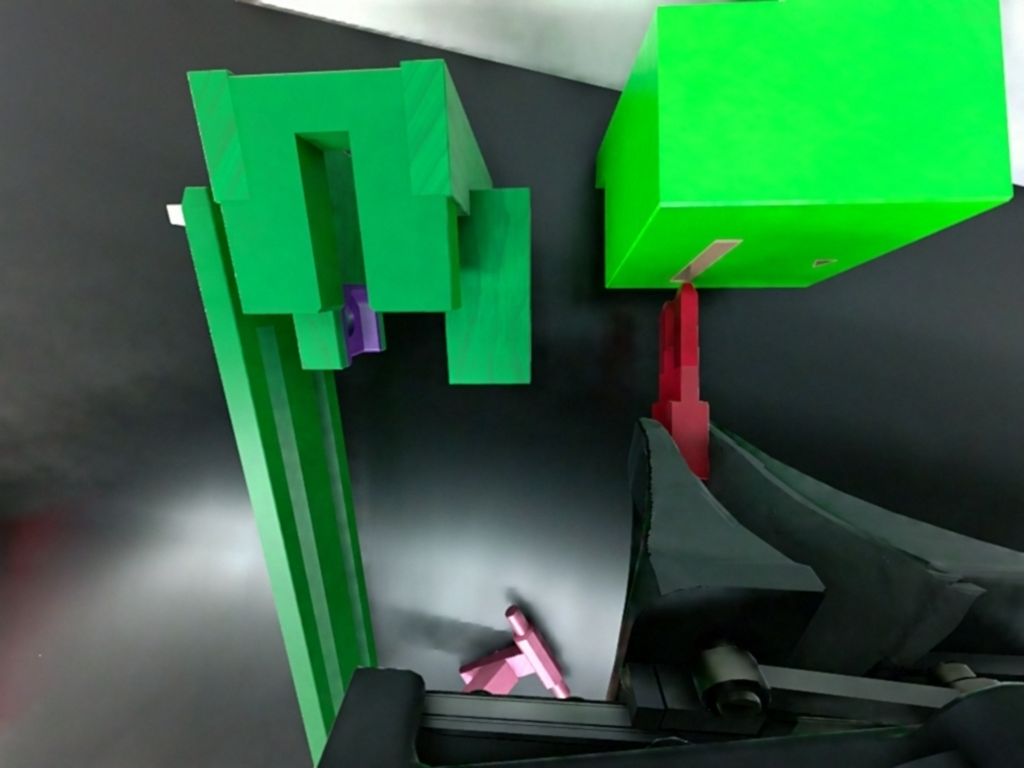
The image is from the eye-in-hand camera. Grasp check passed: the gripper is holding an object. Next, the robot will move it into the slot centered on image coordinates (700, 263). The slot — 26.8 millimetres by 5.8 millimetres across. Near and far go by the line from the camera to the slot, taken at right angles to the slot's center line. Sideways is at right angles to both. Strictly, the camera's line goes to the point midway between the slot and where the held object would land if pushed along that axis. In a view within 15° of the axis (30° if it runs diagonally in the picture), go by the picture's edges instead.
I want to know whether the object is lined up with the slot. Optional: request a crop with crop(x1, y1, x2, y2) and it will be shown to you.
crop(500, 170, 850, 520)
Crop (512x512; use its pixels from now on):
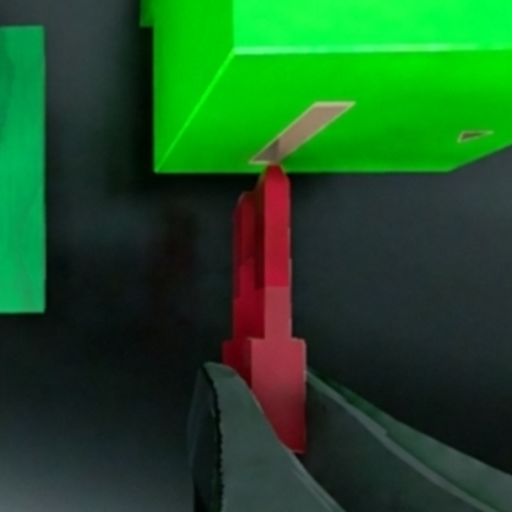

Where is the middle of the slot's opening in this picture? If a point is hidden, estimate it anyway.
[293, 137]

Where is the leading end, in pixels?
[257, 181]

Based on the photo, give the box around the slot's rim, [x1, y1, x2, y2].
[251, 106, 349, 161]

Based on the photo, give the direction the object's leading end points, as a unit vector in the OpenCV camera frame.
[0.02, -1.00, 0.07]

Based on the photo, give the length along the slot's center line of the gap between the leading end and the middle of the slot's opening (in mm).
3.1 mm

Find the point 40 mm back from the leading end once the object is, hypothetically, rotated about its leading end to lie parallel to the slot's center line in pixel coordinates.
[260, 358]

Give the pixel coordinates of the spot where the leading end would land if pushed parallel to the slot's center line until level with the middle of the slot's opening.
[257, 168]

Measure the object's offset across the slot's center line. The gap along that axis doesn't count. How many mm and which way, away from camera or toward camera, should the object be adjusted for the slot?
17.1 mm toward the camera.

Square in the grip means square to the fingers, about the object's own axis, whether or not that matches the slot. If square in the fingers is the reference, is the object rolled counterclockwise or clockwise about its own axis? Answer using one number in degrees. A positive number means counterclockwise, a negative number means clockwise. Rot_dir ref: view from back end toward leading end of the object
6.2

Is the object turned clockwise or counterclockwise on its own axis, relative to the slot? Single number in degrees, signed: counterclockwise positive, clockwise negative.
6.6

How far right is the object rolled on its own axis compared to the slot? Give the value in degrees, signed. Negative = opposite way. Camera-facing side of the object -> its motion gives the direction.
-6.6

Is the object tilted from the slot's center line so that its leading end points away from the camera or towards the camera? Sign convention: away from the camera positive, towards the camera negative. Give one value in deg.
1.2

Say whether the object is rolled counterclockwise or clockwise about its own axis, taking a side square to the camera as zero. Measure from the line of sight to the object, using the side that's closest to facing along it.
clockwise
